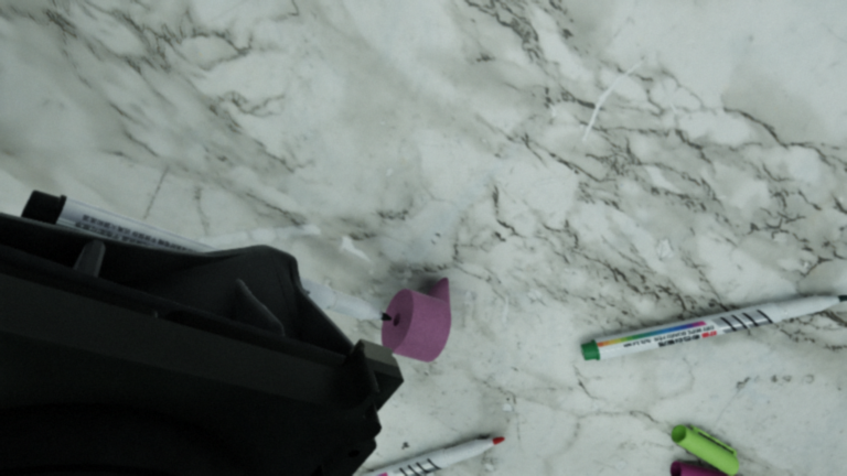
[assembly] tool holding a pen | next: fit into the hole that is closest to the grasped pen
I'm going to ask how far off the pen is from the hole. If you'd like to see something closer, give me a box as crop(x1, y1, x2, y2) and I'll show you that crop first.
crop(300, 270, 420, 390)
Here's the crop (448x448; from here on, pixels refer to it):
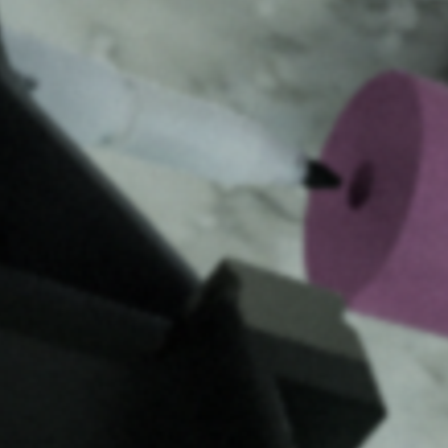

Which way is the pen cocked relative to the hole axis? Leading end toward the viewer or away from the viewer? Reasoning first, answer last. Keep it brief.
If it were straight, the pen would be seen about 65° from end-on
It's seen about 51° from end-on
Its tail end leans 65 - 51 = 14° toward the viewer, so its leading end points away from the viewer
Answer: away

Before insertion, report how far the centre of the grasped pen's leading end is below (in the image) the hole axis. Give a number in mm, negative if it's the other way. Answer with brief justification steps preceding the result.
Leading end at x=339, y=183, hole at x=360, y=185
Gap along the axis ≈ 2.7 mm
Pushed straight in, it lands at x=359, y=189
Its miss has a component of 4.1 px toward the bottom of the picture
Scale that way ≈ 8.29 px/mm
Offset = 4.1 / 8.29 = 0.5 mm
Answer: 0.5

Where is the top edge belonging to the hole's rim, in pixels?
x=368, y=160

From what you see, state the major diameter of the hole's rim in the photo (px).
51 px

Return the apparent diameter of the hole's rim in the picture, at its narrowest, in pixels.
21 px

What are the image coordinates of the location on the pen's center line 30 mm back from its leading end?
x=140, y=120

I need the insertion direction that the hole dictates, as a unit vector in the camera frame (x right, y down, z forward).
[0.84, 0.33, 0.42]

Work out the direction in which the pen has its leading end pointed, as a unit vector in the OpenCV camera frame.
[0.70, 0.34, 0.63]

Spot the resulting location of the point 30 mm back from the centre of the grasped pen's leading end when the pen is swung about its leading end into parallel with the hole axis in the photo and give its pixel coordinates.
x=112, y=114

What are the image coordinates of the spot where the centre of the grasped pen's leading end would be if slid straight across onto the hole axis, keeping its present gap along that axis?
x=341, y=179
